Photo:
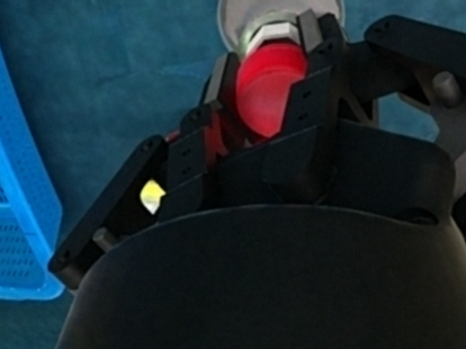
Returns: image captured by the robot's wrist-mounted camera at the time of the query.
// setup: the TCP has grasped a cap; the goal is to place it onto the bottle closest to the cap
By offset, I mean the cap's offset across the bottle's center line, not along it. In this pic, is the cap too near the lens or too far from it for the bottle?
Too far
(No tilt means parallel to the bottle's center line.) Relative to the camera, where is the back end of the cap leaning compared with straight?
Away from the camera
